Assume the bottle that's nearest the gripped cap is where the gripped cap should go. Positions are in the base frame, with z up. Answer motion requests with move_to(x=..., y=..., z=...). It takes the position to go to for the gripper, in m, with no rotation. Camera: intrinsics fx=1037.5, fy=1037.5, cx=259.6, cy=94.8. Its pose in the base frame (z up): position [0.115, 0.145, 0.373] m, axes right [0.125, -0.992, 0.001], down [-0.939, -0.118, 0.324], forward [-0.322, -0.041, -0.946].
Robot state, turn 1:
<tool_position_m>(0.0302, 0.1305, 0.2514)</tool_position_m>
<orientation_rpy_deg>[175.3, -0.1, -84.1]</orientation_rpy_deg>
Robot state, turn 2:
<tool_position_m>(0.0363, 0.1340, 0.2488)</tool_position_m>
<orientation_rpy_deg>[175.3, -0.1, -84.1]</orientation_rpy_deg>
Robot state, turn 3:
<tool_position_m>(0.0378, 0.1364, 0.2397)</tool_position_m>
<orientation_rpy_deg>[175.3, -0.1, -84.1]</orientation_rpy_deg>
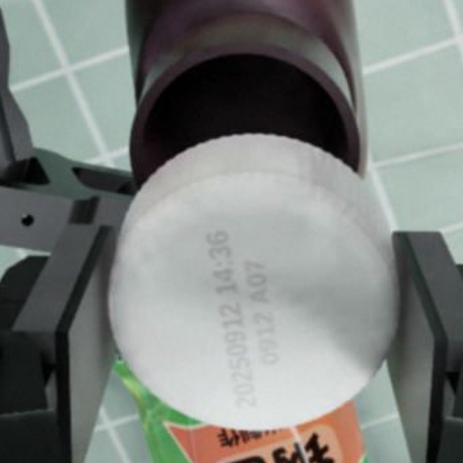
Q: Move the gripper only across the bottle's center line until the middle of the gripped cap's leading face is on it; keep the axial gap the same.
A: move_to(x=0.0535, y=0.1400, z=0.2397)
